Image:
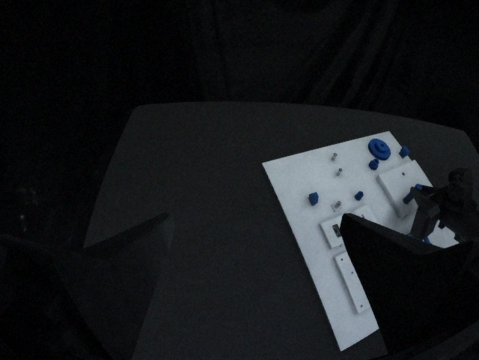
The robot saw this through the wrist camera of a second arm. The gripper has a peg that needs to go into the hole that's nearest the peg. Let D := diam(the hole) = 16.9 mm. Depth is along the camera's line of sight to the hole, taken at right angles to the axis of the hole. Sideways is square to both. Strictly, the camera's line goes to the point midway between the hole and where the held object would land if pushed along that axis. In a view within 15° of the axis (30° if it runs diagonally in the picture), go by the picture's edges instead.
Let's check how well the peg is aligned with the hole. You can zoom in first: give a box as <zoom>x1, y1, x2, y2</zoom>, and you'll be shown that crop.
<zoom>370, 140, 470, 240</zoom>
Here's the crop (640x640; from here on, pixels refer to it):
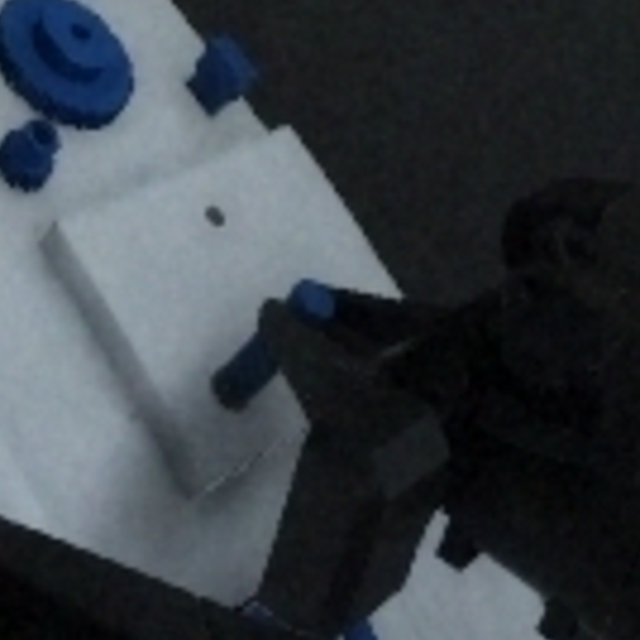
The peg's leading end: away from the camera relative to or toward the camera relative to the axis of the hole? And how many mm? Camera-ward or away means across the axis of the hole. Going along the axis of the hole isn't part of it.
Can't tell exactly from this view: probably between 4.0 mm toward and 7.0 mm away. A closer look or another angle would help.
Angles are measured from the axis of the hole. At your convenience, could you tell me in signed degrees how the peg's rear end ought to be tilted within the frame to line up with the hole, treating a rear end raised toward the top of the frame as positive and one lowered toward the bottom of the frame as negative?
-4°
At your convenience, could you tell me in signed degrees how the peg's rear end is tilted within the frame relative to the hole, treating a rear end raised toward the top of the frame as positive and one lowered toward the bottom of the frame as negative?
+4°
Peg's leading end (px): [238, 382]
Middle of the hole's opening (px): [230, 389]
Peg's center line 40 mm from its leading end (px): [301, 315]
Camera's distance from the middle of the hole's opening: 53.1 cm
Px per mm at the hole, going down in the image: 2.9
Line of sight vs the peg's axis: 49°
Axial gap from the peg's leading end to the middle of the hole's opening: 1.8 mm
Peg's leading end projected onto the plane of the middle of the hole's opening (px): [235, 385]
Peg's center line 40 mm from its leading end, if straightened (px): [305, 322]
